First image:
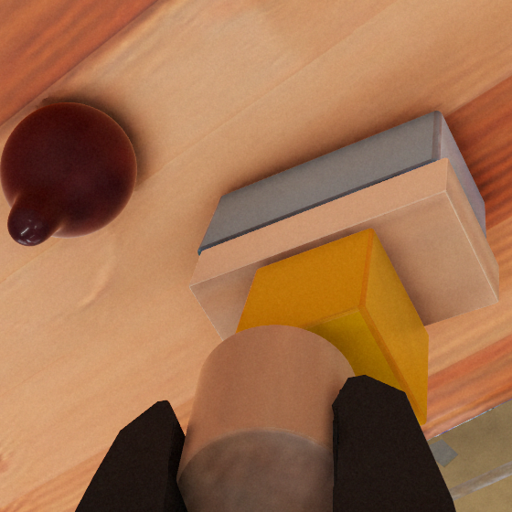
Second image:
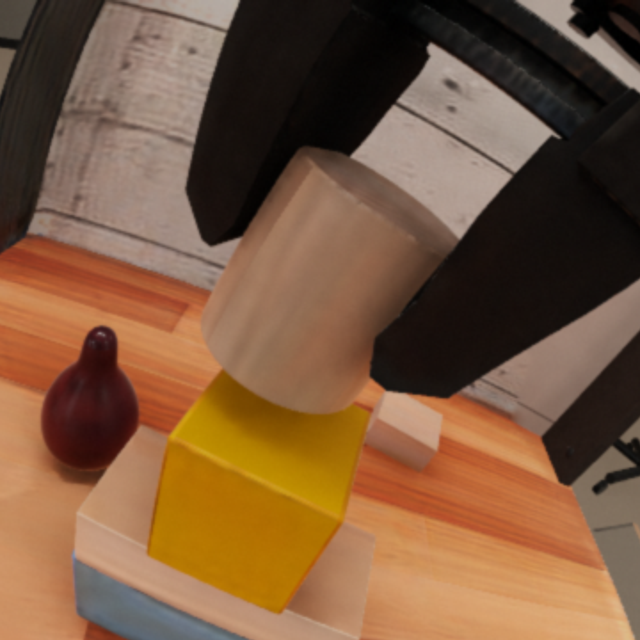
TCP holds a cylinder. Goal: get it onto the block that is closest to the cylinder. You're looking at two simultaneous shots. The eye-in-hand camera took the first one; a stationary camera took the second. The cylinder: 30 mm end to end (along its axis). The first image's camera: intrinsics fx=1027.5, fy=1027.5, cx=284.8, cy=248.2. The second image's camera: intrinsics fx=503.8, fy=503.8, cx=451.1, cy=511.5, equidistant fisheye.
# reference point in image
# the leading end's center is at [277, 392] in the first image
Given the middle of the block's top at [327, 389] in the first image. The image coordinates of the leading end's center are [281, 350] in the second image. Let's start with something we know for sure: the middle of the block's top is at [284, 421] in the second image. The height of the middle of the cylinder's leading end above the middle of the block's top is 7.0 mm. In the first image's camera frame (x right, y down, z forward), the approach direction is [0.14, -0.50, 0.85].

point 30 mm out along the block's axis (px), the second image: [372, 258]

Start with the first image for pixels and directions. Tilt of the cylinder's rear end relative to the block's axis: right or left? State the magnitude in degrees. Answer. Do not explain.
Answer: 5 deg right

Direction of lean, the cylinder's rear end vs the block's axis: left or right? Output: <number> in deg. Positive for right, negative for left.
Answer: 5
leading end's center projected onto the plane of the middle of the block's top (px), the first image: [283, 368]

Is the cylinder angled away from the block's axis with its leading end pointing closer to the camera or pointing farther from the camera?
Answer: farther
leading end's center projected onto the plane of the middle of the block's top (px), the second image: [266, 383]
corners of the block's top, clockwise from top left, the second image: [239, 344], [374, 412], [346, 522], [165, 436]

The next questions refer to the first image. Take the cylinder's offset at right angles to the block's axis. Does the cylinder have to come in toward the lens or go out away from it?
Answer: out

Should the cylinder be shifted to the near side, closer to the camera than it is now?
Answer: No
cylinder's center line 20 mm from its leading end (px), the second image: [349, 251]
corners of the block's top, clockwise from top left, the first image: [225, 351], [363, 304], [428, 425], [295, 464]

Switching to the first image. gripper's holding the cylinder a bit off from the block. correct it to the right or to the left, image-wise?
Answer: to the right
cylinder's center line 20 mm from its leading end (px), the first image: [271, 462]
